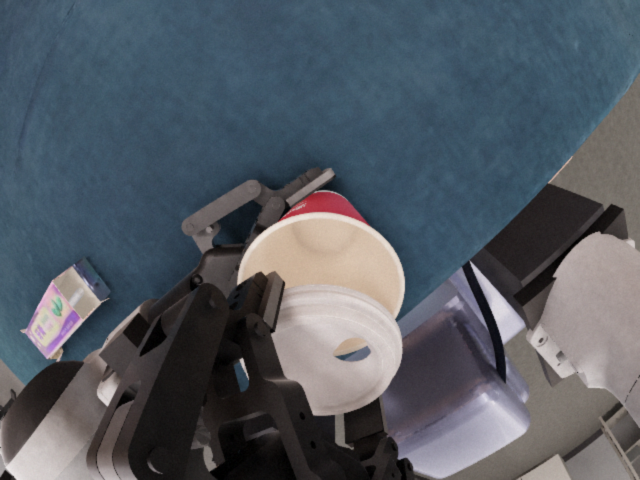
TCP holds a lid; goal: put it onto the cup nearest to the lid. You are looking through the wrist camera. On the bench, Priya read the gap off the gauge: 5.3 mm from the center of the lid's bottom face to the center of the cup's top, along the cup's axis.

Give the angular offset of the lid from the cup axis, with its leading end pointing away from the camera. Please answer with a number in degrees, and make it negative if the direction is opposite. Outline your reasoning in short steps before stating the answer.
If it were straight, the lid would be seen about 43° from end-on
It's seen about 44° from end-on
Its rear end leans 44 - 43 = 1° farther from the camera, so its leading end points closer to the camera
=> -1
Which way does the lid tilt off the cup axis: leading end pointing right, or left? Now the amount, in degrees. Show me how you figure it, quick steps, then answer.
Leading end at (319, 353)
10 mm back along its center line: (319, 367)
If it were straight, that would be at (319, 367)
The difference has a component of 0.0 px left
At about 2.11 px/mm, that's 0.0 / 2.11 = 0.0 mm
Its rear end leans asin(0.0 / 10) = 0° that way
=> 0°
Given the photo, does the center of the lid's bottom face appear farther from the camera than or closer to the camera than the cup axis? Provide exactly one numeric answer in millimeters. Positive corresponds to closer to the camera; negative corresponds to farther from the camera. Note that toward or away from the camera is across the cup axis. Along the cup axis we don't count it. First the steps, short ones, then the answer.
Leading end at (319, 353), cup at (320, 296)
Gap along the axis ≈ 5.3 mm
Pushed straight on, it lands at (320, 346)
Its miss has a component of 50.3 px farther from the camera
Scale that way ≈ 1.61 px/mm
Offset = 50.3 / 1.61 = 31.2 mm
=> -31.2
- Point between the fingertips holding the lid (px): (318, 339)
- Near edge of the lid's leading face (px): (322, 284)
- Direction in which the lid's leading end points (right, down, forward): [0.03, -0.38, 0.92]
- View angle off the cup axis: 32°
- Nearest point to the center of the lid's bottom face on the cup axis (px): (320, 302)
